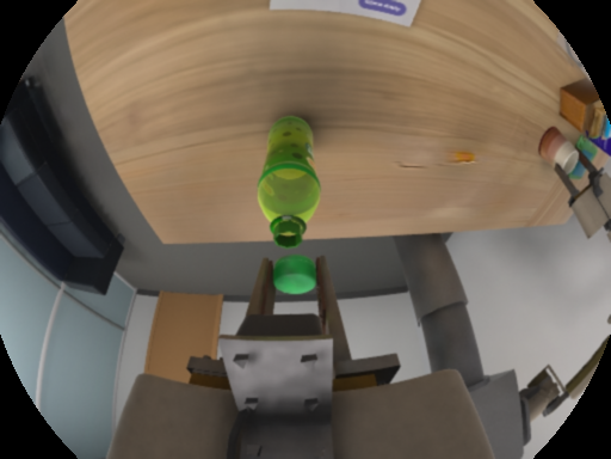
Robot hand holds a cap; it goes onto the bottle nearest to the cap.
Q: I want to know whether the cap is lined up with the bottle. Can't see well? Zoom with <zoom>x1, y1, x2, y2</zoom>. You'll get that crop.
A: <zoom>230, 190, 350, 310</zoom>
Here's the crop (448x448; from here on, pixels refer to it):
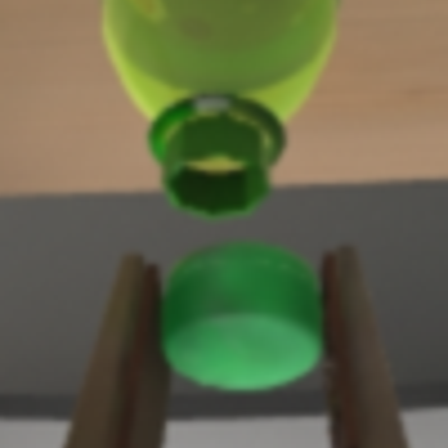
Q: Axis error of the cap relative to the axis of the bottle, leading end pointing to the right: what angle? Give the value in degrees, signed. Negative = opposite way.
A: +1
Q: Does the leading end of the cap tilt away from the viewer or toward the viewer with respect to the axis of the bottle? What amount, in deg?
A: 3 degrees away
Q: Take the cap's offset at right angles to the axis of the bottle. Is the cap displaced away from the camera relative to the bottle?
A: No
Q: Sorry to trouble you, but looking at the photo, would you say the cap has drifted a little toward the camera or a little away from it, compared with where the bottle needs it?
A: toward
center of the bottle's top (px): (216, 187)
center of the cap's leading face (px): (242, 287)
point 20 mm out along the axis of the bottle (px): (215, 263)
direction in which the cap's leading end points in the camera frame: [-0.02, -0.73, 0.69]
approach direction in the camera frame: [-0.04, -0.77, 0.64]
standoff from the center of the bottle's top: 32.1 mm
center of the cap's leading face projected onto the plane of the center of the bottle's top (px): (241, 157)
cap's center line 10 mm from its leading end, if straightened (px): (243, 333)
